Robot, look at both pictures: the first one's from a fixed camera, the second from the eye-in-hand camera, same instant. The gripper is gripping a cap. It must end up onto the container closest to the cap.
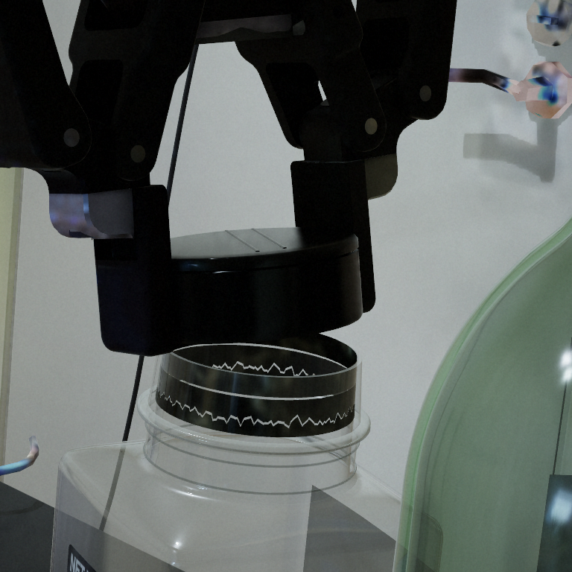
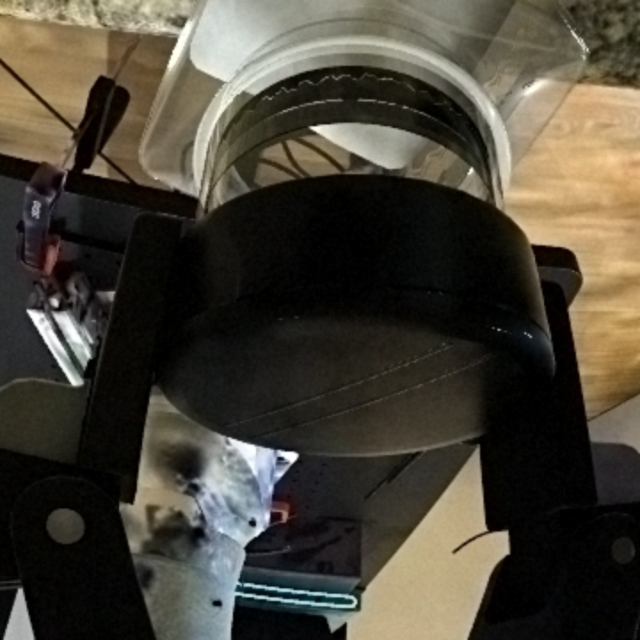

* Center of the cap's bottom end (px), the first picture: (247, 322)
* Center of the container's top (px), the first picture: (260, 347)
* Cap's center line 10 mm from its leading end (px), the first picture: (244, 280)
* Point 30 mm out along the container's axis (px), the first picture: (272, 223)
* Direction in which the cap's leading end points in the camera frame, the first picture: [0.07, 0.99, 0.15]
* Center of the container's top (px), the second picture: (350, 245)
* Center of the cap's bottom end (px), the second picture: (354, 287)
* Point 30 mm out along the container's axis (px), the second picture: (346, 411)
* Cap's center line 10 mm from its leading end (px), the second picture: (354, 345)
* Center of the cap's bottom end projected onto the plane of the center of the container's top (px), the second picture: (354, 262)
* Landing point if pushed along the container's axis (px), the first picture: (245, 344)

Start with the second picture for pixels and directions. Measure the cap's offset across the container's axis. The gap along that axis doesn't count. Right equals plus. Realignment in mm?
-0.6 mm

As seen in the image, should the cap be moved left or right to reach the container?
Left

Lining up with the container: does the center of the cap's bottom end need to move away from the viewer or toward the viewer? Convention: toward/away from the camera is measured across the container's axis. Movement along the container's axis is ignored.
Toward

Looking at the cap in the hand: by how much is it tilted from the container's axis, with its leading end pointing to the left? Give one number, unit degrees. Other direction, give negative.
1

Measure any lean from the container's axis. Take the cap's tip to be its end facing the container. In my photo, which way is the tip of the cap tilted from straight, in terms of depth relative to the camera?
Toward the camera

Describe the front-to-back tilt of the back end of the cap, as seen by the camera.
Leaning away from the camera

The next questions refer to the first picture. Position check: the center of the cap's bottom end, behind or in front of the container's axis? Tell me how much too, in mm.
1.7 mm behind

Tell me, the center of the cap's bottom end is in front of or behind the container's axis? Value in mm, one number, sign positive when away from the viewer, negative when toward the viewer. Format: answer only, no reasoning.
1.7
